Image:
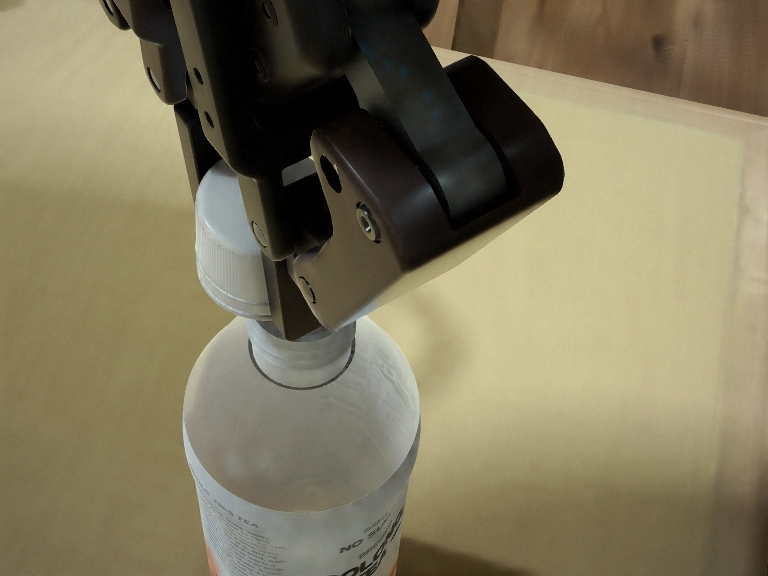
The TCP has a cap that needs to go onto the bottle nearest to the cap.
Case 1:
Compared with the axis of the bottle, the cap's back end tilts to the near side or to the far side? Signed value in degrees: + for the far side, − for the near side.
0
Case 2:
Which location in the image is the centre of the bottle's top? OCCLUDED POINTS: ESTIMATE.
(301, 297)
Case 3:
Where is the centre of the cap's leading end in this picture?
(268, 260)
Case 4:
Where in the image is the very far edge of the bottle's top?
(300, 253)
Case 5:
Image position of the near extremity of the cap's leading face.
(269, 321)
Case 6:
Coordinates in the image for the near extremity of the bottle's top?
(303, 343)
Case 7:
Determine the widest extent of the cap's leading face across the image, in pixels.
144 px
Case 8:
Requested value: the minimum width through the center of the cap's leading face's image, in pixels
117 px
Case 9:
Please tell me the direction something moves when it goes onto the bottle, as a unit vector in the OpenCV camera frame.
[-0.05, 0.56, 0.83]
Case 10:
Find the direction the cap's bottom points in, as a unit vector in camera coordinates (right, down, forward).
[-0.06, 0.55, 0.83]
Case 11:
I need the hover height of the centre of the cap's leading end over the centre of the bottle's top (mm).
15.2 mm
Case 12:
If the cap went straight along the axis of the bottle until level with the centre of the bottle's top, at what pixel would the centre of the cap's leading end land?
(270, 297)
